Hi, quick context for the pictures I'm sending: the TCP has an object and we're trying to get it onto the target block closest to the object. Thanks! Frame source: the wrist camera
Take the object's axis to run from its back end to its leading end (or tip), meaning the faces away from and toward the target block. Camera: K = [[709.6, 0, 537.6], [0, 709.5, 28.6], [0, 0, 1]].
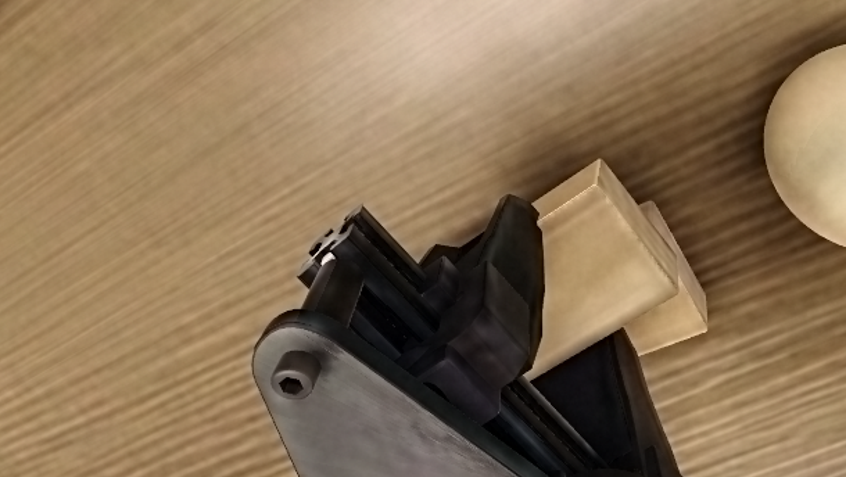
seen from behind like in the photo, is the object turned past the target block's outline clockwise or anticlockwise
anticlockwise
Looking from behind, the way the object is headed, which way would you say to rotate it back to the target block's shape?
Clockwise.
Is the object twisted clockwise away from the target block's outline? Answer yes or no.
No
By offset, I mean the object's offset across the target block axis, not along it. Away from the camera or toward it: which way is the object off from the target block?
toward
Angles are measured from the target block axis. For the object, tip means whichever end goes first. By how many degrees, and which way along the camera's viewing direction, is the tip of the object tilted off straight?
2° away from the camera
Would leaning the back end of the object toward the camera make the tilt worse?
Yes
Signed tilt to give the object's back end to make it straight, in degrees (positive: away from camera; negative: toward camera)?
+2°
